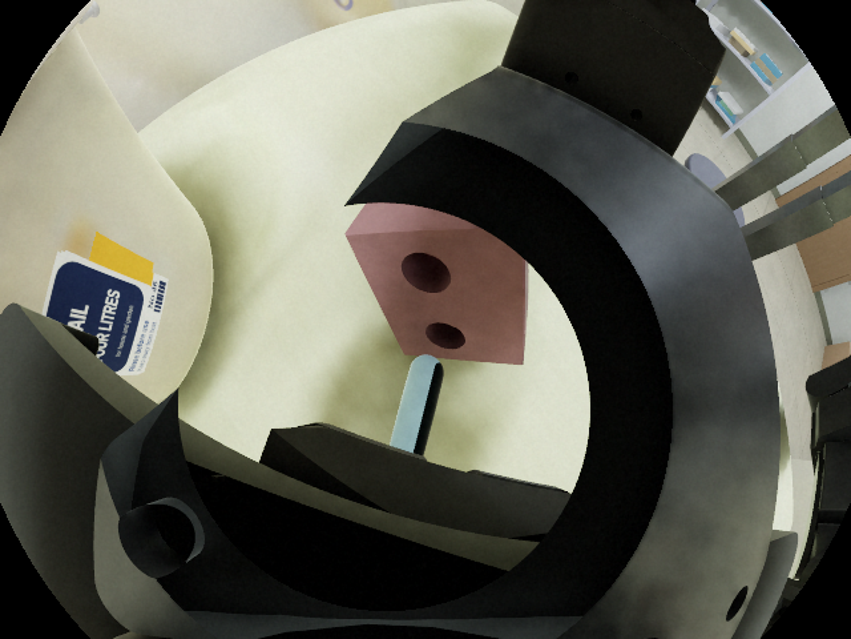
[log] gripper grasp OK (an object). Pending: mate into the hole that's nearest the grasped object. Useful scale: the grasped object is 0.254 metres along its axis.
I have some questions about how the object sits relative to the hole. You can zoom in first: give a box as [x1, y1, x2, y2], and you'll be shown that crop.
[360, 300, 520, 460]
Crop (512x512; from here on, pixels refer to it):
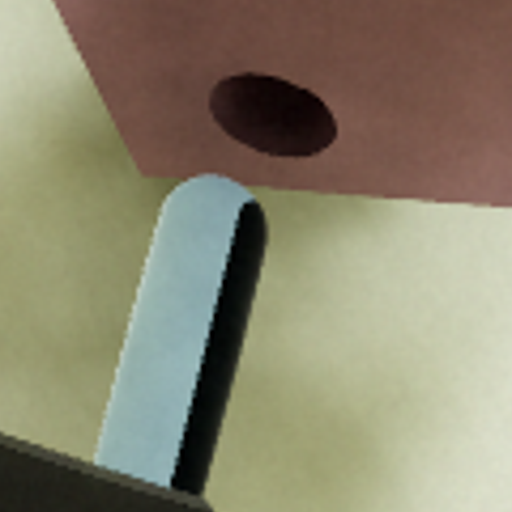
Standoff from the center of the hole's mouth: 7.6 mm
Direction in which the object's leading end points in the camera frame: [0.22, -0.68, 0.69]
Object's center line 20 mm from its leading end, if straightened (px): (182, 331)
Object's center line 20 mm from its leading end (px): (186, 321)
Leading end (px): (223, 189)
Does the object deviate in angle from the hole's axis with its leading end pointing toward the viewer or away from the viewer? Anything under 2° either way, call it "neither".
Away
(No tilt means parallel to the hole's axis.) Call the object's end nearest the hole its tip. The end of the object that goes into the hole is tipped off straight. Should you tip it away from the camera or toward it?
toward
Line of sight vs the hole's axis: 57°
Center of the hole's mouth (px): (272, 118)
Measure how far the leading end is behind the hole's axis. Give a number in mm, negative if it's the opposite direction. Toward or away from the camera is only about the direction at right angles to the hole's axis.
7.5
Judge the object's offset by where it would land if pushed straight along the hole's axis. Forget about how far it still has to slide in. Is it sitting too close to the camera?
No
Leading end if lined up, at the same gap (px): (258, 168)
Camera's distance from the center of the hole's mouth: 12.7 cm
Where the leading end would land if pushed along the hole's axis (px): (237, 140)
